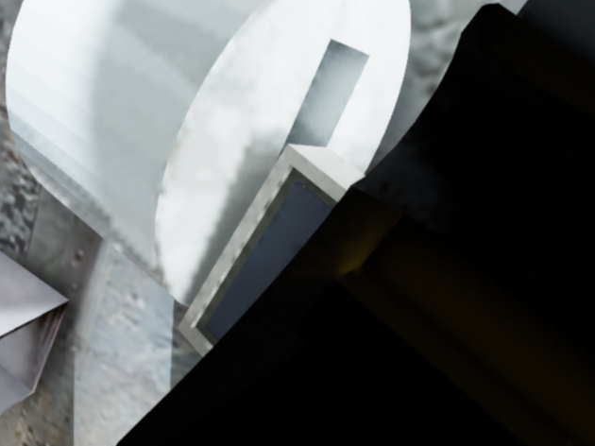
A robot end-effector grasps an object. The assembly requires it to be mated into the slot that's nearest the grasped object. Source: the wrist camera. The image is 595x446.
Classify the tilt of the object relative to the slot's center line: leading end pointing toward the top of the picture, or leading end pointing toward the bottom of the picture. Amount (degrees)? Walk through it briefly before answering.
Leading end at (250, 241)
10 mm back along its center line: (289, 277)
If it were straight, that would be at (293, 271)
The difference has a component of 7.5 px toward the bottom of the picture
At about 5.84 px/mm, that's 7.5 / 5.84 = 1.3 mm
Its rear end leans asin(1.3 / 10) = 7° that way, so its leading end points toward the top of the picture
Answer: 7° up
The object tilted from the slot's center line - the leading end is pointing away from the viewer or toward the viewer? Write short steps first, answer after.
If it were straight, the object would be seen about 64° from end-on
It's seen about 67° from end-on
Its rear end leans 67 - 64 = 3° away from the viewer, so its leading end points toward the viewer
Answer: toward
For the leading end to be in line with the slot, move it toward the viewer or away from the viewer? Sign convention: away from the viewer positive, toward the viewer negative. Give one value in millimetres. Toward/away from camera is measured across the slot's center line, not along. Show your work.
Leading end at (250, 241), slot at (301, 157)
Gap along the axis ≈ 4.6 mm
Pushed straight in, it lands at (231, 227)
Its miss has a component of 20.7 px toward the viewer
Scale that way ≈ 2.44 px/mm
Offset = 20.7 / 2.44 = 8.5 mm
Answer: 8.5
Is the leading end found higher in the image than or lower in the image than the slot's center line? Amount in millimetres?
18.1 mm lower
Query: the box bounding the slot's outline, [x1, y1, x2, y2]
[234, 38, 370, 255]
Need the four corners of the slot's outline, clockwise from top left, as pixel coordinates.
(331, 38), (370, 55), (279, 246), (234, 255)
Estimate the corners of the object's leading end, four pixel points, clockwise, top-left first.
(287, 143), (328, 147), (222, 312), (177, 328)
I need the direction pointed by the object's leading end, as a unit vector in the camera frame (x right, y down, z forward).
[-0.65, -0.63, 0.42]
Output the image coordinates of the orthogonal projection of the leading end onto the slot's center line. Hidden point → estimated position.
(320, 168)
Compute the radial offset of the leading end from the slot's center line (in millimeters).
20.0
